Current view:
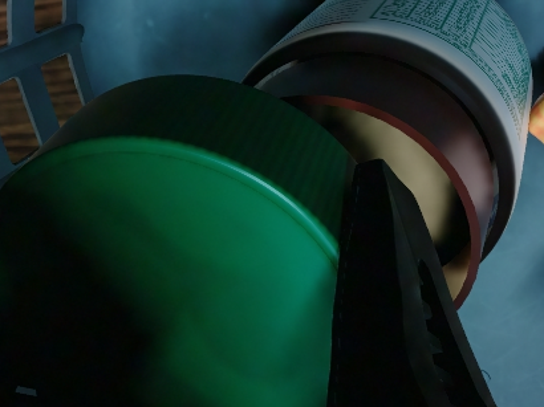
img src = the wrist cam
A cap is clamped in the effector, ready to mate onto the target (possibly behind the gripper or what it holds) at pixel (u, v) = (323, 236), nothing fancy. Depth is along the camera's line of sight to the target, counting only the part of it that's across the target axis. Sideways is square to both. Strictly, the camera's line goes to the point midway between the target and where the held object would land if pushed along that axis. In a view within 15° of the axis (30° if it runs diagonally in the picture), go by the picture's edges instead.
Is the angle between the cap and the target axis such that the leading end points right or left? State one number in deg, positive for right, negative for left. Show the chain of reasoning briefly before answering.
Leading end at (205, 249)
20 mm back along its center line: (170, 317)
If it were straight, that would be at (155, 315)
The difference has a component of 14.0 px right
At about 6.05 px/mm, that's 14.0 / 6.05 = 2.3 mm
Its tail end leans asin(2.3 / 20) = 7° that way, so its leading end points left
Final answer: -7
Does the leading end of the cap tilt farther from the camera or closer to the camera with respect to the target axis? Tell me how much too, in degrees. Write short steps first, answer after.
If it were straight, the cap would be seen about 43° from end-on
It's seen about 38° from end-on
Its tail end leans 43 - 38 = 5° closer to the camera, so its leading end points farther from the camera
Final answer: 5 degrees farther
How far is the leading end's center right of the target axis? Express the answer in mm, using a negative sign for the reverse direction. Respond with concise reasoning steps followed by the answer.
Leading end at (205, 249), target at (323, 236)
Gap along the axis ≈ 16.5 mm
Pushed straight on, it lands at (238, 206)
Its miss has a component of 87.1 px left
Scale that way ≈ 4.97 px/mm
Offset = 87.1 / 4.97 = 17.5 mm
Final answer: -17.5
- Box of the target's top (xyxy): [189, 97, 480, 352]
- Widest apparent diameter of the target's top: 305 px
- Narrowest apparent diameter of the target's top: 244 px
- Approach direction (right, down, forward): [0.40, -0.55, 0.74]
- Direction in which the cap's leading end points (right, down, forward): [0.27, -0.56, 0.79]
